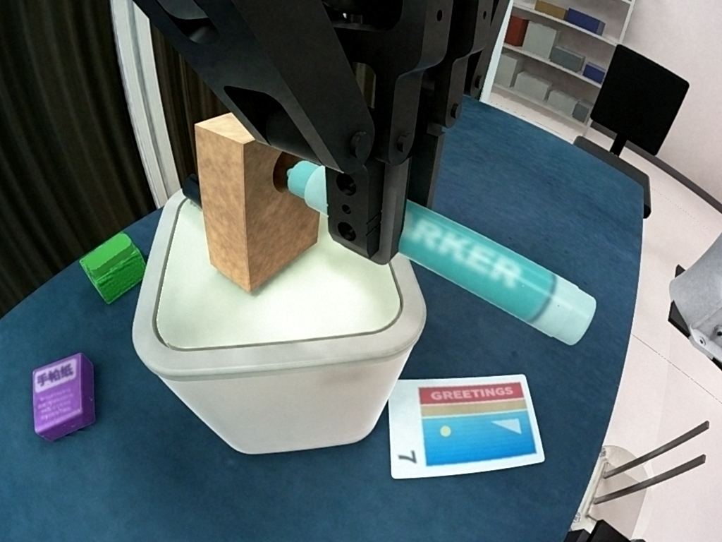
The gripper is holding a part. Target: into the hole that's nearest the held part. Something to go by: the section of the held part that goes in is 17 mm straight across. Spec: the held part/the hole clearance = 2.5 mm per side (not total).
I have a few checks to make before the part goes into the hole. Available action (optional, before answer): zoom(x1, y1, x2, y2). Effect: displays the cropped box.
zoom(230, 130, 340, 240)
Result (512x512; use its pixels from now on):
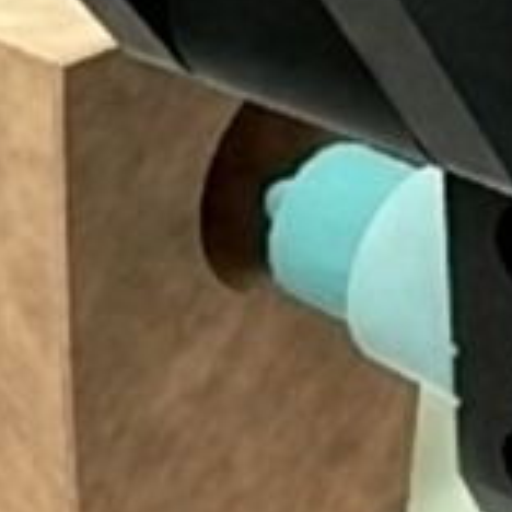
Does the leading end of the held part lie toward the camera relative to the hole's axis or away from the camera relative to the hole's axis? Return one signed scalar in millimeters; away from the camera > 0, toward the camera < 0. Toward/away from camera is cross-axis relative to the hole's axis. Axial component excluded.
-2.9
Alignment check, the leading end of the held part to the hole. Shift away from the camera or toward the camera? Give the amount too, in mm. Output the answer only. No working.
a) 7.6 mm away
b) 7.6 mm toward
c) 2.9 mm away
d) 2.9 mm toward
c
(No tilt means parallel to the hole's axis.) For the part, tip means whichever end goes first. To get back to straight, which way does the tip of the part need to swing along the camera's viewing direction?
Toward the camera
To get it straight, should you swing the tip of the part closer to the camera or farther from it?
closer
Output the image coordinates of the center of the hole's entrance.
(289, 175)
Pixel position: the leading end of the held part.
(272, 195)
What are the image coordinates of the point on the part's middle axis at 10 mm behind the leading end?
(359, 234)
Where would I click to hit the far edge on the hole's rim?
(352, 204)
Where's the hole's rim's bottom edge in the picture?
(235, 291)
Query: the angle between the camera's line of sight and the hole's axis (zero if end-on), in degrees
54 degrees
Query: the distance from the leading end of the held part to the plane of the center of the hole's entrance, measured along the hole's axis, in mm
1.3 mm
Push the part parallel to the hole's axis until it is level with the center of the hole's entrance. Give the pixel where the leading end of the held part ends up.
(261, 190)
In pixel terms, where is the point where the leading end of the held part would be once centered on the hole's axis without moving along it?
(301, 180)
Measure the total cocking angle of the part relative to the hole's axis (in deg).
3 degrees
